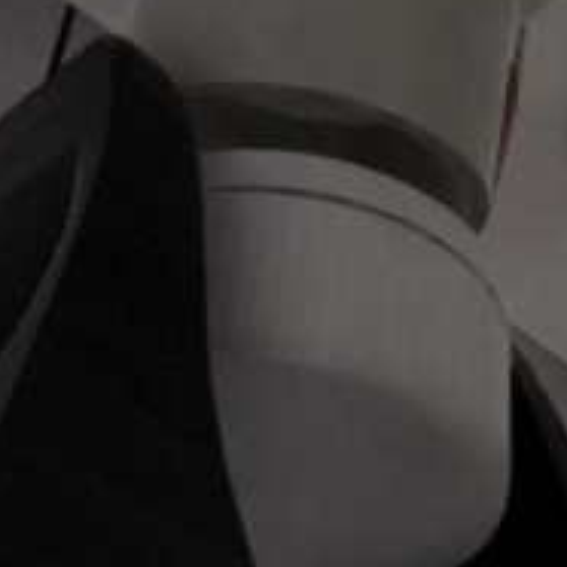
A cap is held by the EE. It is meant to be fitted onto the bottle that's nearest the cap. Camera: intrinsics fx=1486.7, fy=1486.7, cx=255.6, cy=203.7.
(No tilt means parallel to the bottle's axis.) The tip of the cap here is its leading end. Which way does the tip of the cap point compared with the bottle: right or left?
Left
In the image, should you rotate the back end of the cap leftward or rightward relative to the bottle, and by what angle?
Leftward, 4°
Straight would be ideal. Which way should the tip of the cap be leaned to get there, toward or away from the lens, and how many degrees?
Toward the lens, 16°
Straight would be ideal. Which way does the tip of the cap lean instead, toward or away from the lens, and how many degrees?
Away from the lens, 16°
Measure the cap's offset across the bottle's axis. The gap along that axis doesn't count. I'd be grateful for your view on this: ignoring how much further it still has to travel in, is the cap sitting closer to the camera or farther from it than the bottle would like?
farther
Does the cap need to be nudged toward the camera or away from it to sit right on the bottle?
Toward it
